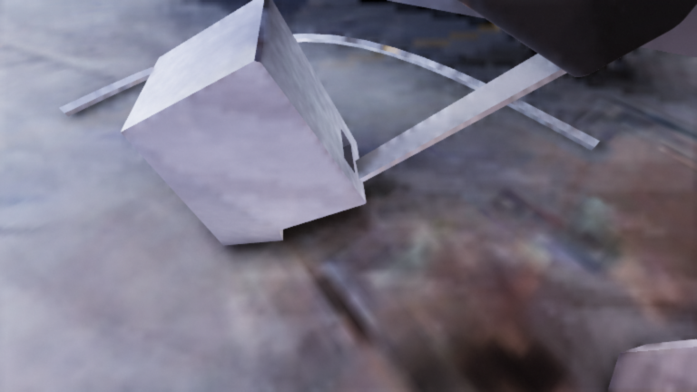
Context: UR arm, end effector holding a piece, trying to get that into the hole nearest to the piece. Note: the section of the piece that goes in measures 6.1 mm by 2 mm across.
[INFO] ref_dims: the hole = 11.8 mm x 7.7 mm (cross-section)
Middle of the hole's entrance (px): [347, 150]
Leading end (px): [359, 171]
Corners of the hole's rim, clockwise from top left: [340, 127], [350, 144], [355, 173], [344, 158]
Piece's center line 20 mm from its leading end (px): [428, 133]
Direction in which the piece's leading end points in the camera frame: [-0.80, 0.40, 0.45]
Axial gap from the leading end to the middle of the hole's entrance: 2.6 mm
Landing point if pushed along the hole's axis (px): [350, 174]
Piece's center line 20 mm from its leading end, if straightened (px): [433, 145]
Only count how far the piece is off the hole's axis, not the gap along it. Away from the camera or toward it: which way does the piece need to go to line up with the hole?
away
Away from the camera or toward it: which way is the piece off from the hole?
toward
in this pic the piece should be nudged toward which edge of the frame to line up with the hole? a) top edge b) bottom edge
a
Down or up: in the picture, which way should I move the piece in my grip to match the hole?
up
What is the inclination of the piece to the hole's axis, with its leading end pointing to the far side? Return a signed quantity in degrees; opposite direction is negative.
+10.0
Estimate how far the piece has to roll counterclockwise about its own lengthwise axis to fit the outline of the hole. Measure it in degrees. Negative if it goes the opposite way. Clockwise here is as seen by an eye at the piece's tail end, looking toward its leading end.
-6.4
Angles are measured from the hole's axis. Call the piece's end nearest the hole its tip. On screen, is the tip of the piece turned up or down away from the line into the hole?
down
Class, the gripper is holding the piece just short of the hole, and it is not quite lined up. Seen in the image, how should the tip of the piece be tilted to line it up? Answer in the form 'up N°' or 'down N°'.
up 9.1°
